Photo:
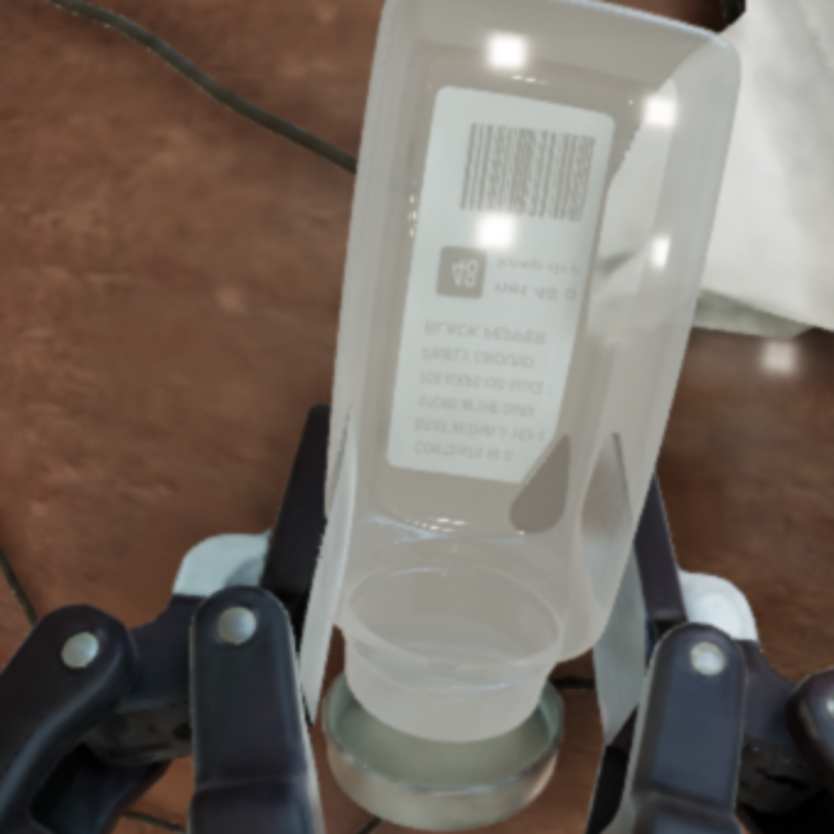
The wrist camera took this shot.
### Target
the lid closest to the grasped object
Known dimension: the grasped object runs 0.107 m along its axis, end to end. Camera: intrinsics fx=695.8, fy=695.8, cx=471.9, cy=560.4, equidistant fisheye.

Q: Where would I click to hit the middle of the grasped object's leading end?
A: [444, 672]
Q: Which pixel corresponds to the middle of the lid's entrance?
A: [444, 707]
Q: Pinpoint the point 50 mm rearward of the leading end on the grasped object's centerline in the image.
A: [489, 409]
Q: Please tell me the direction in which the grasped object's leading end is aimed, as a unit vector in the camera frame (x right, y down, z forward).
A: [-0.15, 0.86, 0.49]
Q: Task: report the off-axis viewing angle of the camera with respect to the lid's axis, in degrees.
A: 52 deg
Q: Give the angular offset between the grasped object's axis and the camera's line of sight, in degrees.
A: 51 deg
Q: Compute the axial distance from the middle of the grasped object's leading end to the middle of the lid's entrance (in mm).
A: 6 mm
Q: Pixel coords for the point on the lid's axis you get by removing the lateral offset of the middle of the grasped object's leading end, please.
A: [445, 681]
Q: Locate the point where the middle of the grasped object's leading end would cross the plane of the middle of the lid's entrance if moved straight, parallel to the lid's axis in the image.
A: [443, 698]
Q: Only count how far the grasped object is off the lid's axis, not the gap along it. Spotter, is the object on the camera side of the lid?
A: No
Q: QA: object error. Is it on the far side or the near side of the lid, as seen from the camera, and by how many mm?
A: Far side, 3 mm
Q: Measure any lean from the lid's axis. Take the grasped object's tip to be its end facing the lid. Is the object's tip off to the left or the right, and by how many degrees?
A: The left, 5°
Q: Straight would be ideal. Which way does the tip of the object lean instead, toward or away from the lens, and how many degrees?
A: Away from the lens, 3°
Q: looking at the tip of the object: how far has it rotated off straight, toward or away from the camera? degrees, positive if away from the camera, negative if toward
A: +3°
